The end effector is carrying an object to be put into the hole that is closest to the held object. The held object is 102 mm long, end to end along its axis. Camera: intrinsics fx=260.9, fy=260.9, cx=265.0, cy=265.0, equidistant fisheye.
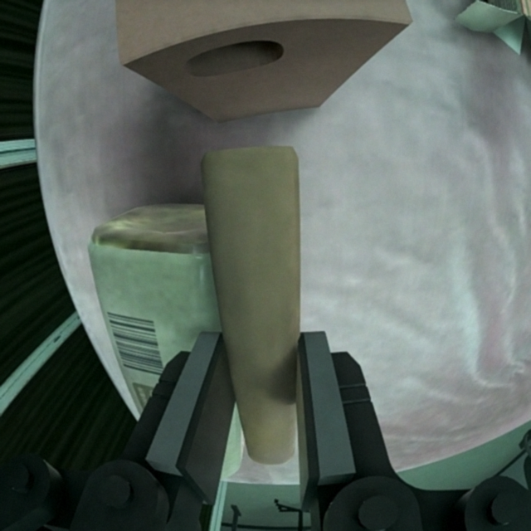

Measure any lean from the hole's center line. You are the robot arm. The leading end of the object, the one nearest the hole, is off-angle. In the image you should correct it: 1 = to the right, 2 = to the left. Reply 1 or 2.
2
